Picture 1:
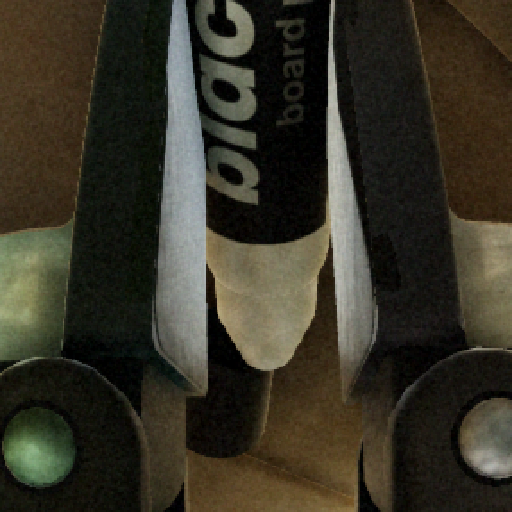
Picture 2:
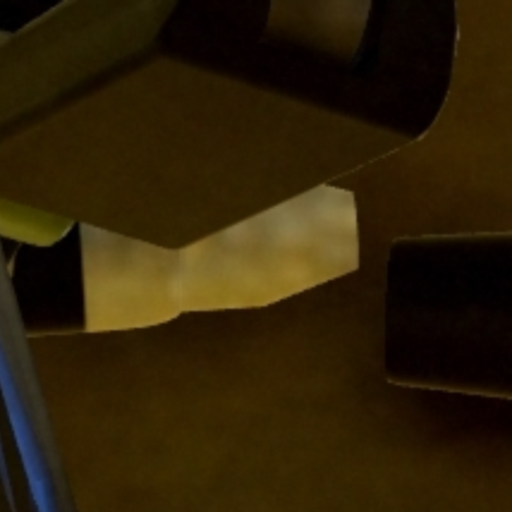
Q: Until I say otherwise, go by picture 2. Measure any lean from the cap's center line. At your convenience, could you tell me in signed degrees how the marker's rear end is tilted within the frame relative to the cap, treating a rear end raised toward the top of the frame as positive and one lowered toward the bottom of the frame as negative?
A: -6°
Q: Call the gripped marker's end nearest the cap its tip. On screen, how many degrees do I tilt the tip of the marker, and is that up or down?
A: 6°, down
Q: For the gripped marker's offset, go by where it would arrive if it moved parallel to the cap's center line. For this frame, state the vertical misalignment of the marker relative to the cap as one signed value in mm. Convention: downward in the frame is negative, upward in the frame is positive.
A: +8.1 mm
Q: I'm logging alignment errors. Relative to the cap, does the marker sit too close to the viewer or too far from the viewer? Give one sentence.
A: It sits too close to the viewer.
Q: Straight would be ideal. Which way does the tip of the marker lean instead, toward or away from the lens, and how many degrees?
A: Away from the lens, 8°
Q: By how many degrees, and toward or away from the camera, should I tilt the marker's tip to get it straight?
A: 8 degrees, toward the camera.
